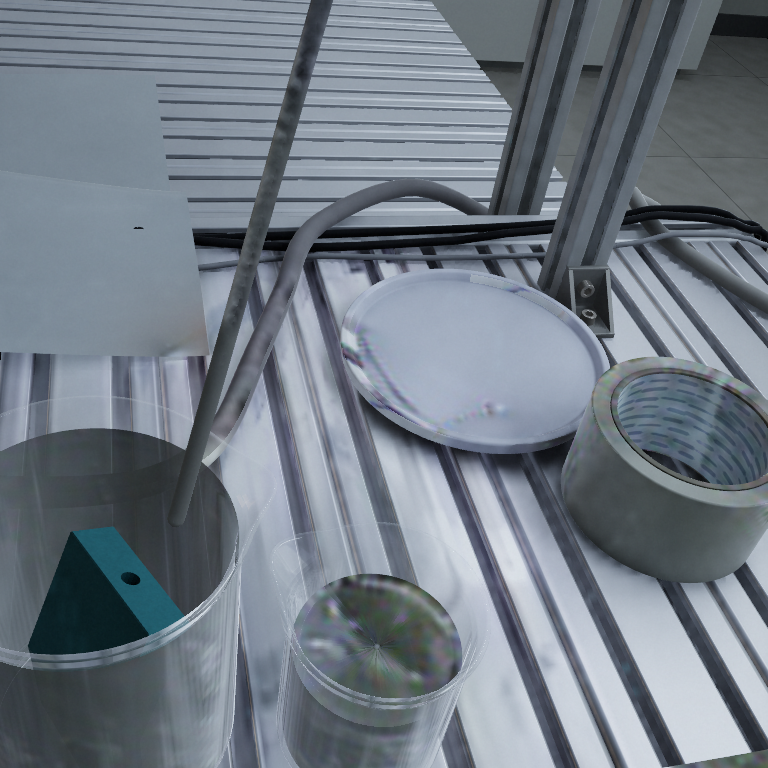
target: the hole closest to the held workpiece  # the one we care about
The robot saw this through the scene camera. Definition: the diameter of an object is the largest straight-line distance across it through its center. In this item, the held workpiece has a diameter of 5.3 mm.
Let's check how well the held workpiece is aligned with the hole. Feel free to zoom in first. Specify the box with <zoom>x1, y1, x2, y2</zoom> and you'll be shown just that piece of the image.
<zoom>60, 440, 260, 640</zoom>
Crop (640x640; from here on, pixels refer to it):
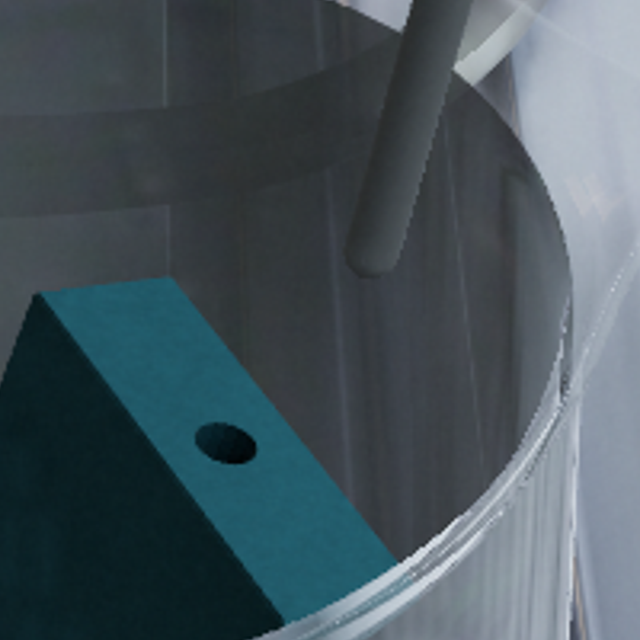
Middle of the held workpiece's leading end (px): (365, 274)
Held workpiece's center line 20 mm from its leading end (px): (416, 93)
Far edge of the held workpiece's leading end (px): (370, 261)
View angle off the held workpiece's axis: 59.1 deg
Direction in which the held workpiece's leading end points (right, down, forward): [-0.31, 0.90, 0.32]
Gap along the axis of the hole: 23 mm
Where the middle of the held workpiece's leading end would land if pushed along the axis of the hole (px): (287, 460)
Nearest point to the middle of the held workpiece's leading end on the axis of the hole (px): (303, 255)
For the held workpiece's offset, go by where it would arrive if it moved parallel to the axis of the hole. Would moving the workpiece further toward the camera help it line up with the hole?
Yes
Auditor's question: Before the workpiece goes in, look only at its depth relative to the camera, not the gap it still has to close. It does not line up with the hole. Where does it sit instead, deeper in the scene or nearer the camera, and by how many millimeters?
Deeper in the scene, 1 mm
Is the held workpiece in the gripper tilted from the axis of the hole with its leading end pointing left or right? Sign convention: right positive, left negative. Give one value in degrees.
6.2
